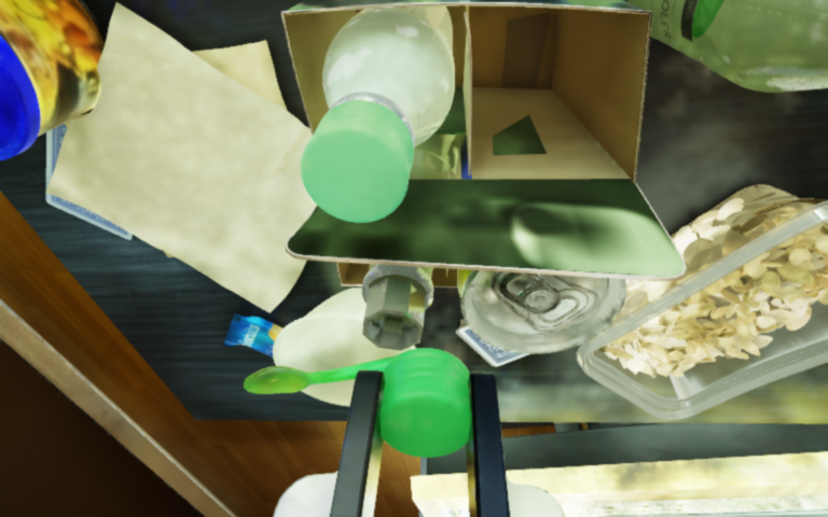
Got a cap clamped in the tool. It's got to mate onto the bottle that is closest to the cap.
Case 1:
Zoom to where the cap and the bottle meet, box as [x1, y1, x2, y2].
[330, 250, 530, 450]
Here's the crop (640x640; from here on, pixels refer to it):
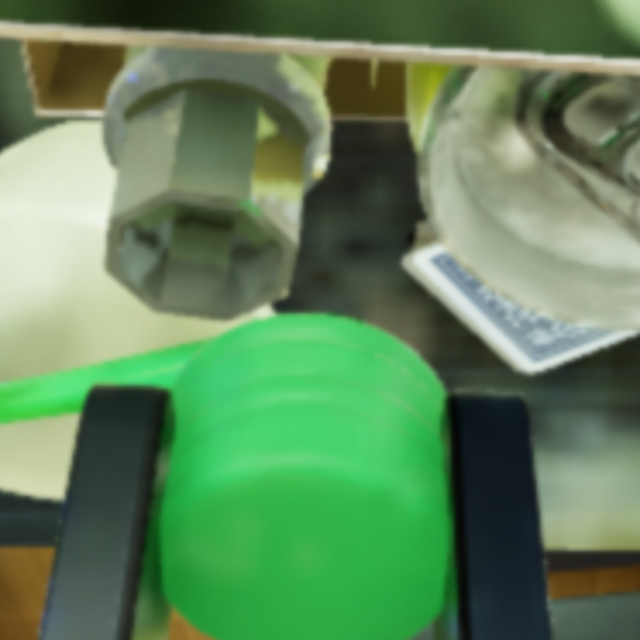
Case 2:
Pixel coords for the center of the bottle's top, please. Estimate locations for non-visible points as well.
[199, 258]
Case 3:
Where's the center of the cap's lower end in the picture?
[309, 405]
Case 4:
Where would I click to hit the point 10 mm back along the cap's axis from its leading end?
[306, 493]
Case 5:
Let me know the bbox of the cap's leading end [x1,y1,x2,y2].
[173, 302, 446, 498]
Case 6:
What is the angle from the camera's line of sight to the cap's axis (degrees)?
47
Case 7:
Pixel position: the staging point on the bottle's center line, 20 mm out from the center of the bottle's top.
[175, 430]
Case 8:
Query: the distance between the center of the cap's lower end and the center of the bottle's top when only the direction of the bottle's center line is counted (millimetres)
15.2
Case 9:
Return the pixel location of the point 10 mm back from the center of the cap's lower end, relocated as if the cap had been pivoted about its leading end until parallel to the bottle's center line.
[304, 504]
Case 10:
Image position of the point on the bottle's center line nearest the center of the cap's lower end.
[181, 385]
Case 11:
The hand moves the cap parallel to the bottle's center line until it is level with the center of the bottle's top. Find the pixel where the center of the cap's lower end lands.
[315, 277]
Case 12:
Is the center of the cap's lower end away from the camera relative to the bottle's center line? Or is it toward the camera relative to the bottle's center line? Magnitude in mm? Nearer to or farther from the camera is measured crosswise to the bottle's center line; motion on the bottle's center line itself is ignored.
1.2 mm away
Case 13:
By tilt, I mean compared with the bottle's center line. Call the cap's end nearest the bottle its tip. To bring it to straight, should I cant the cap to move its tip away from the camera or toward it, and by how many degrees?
Tip toward the camera, 9°
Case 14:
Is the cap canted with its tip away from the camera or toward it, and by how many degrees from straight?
Tip away from the camera, 9°
